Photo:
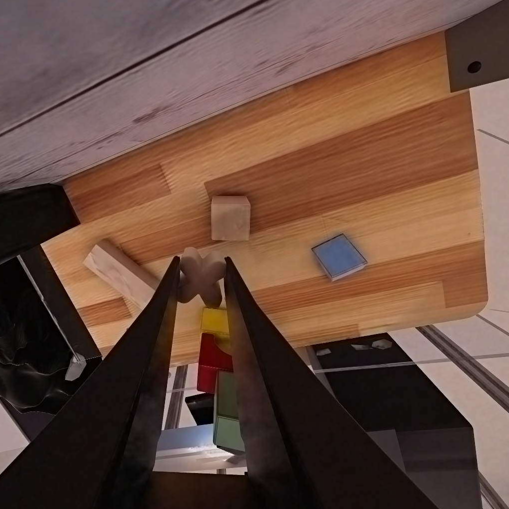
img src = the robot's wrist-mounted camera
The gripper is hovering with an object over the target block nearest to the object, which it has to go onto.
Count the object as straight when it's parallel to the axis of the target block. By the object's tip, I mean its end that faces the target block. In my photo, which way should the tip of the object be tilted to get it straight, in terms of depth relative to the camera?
Toward the camera
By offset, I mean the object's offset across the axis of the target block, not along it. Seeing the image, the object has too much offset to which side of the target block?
The left
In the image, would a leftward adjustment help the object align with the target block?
No
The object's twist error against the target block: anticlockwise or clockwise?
The twist error is clockwise.
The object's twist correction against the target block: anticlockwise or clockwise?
The twist correction is anticlockwise.
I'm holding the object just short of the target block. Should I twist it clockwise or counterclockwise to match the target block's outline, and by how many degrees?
Counterclockwise, 9 degrees.
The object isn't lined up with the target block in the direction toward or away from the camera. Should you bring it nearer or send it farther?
Nearer
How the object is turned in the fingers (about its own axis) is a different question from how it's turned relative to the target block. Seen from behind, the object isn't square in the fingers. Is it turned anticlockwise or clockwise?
clockwise
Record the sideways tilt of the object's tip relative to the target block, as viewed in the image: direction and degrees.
Left, 5°
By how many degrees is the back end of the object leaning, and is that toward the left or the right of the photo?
5°, toward the right.
